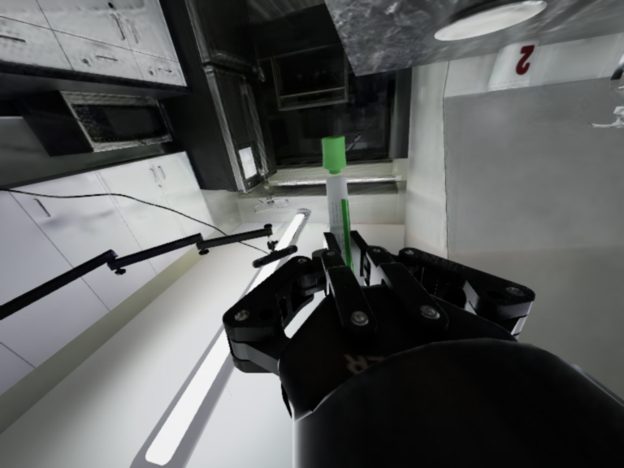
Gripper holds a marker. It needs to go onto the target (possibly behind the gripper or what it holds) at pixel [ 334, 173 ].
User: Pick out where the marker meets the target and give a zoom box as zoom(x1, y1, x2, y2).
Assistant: zoom(290, 140, 390, 240)
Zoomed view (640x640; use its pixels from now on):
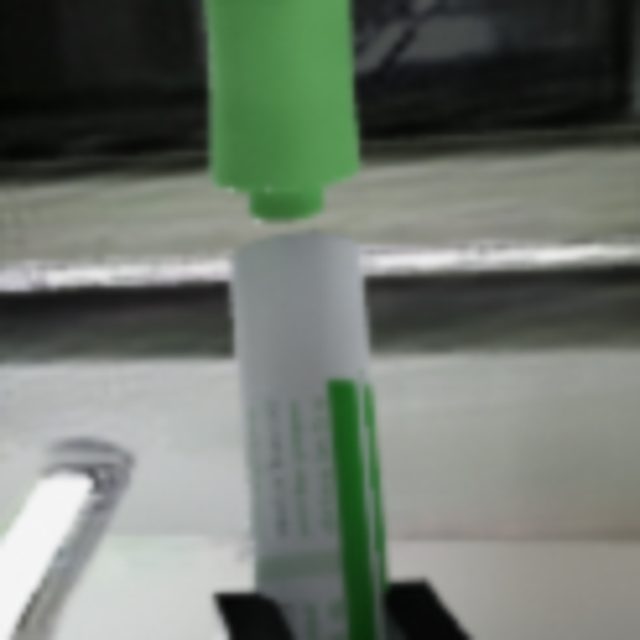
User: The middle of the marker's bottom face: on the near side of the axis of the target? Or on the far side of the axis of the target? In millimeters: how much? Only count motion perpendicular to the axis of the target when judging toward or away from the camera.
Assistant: Can't tell exactly from this view: somewhere between 8 mm to the near side and 5 mm to the far side. I'd look again from closer, or from another side.
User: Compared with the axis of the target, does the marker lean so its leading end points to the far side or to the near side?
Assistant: Far side
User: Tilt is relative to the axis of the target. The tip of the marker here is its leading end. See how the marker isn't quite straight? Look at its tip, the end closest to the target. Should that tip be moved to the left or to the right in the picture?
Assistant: Right
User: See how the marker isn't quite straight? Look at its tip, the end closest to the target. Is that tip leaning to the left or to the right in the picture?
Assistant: Left
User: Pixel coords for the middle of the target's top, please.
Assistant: (286, 213)
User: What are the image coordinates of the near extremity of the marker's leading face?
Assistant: (291, 230)
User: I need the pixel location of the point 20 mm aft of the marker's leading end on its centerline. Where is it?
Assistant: (306, 403)
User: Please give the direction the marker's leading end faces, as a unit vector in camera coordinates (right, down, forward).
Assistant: [-0.07, -1.00, 0.06]
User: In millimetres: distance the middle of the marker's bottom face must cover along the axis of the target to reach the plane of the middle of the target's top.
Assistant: 5 mm
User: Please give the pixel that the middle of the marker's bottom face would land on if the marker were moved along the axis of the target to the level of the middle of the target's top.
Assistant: (292, 212)
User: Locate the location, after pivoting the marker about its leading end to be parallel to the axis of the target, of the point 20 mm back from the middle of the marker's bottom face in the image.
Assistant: (300, 397)
